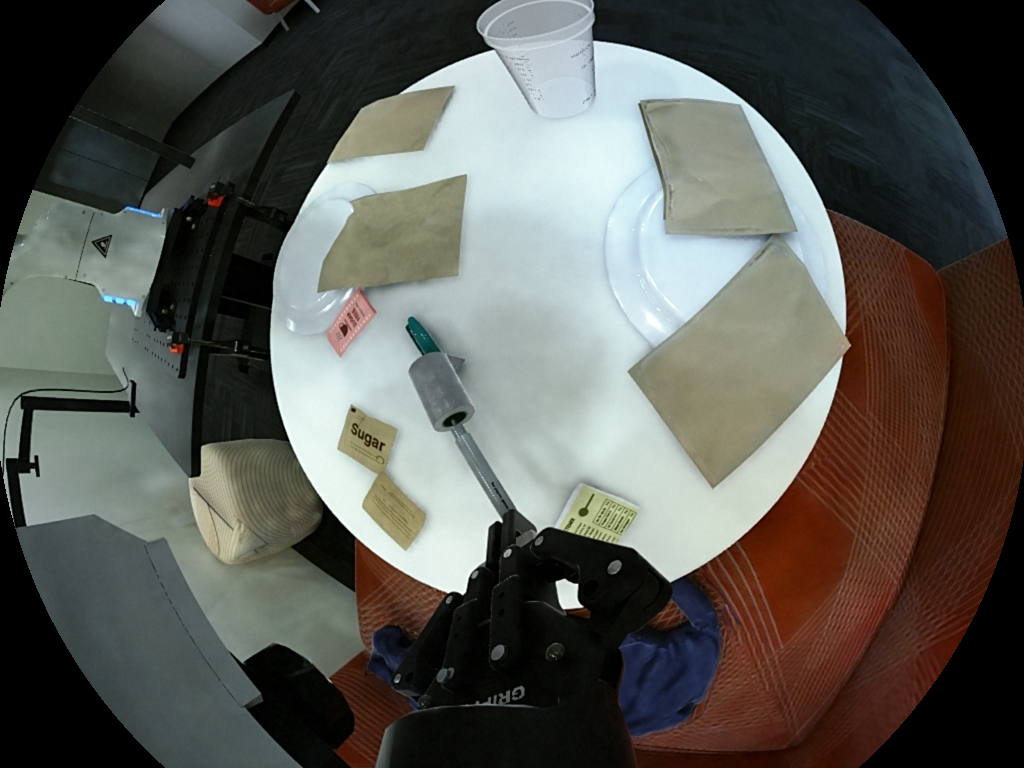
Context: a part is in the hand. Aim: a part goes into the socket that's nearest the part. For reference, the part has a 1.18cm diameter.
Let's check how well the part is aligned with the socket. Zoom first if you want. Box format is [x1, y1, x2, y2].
[390, 390, 490, 490]
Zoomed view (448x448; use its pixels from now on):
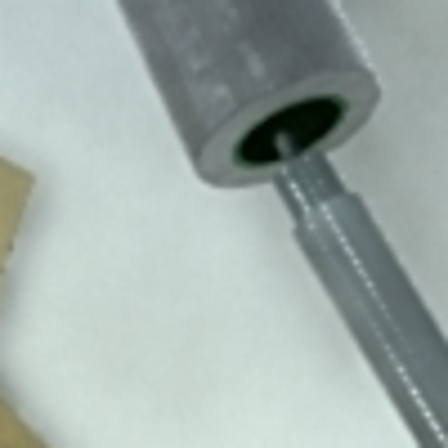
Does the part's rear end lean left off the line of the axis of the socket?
No
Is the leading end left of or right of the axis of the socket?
Left
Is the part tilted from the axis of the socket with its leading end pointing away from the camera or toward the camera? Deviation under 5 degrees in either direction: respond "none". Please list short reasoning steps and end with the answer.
If it were straight, the part would be seen about 66° from end-on
It's seen about 65° from end-on
Its rear end leans 66 - 65 = 1° toward the camera, so its leading end points away from the camera
Answer: none
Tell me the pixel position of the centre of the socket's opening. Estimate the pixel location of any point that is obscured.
[290, 132]
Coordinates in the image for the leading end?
[279, 133]
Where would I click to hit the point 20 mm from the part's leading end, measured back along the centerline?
[343, 243]
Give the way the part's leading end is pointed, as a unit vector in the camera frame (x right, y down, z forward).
[-0.52, -0.74, 0.42]
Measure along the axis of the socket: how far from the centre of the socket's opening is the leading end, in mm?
0.9 mm
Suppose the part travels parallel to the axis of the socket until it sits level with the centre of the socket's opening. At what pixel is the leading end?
[276, 128]
